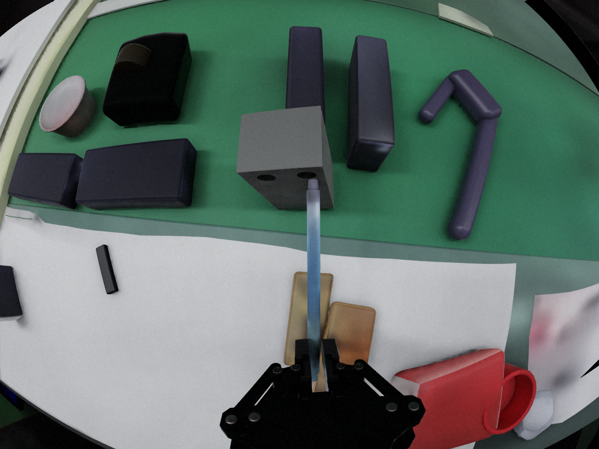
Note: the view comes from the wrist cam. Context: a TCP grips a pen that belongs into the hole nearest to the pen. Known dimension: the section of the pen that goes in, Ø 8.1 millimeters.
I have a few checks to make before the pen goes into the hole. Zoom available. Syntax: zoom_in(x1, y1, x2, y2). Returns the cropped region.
zoom_in(260, 130, 360, 230)
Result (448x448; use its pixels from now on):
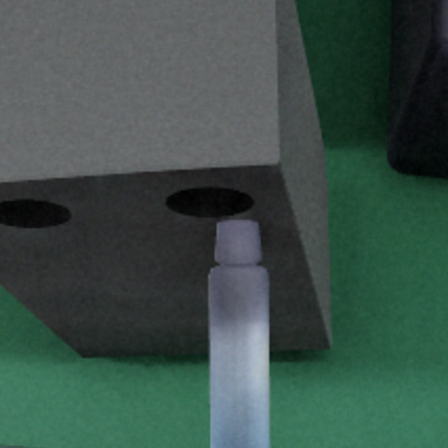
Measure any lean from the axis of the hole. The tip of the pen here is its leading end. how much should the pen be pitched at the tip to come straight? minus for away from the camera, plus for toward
-10°
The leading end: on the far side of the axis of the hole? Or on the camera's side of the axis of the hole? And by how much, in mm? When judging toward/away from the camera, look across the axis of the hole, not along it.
camera's side, 3.5 mm
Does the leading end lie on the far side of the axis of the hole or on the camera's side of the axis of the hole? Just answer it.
camera's side
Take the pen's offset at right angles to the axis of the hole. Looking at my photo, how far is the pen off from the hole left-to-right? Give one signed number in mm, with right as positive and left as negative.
+3.9 mm
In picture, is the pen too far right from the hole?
Yes
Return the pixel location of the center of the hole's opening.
(209, 202)
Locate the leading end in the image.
(238, 223)
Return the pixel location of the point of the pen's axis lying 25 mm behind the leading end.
(239, 406)
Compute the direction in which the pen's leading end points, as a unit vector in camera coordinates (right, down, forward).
[-0.01, -1.00, 0.00]
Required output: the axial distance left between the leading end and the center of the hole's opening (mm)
4.3 mm
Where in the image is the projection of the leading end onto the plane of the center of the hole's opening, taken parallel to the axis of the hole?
(237, 193)
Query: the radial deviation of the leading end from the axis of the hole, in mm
5.3 mm
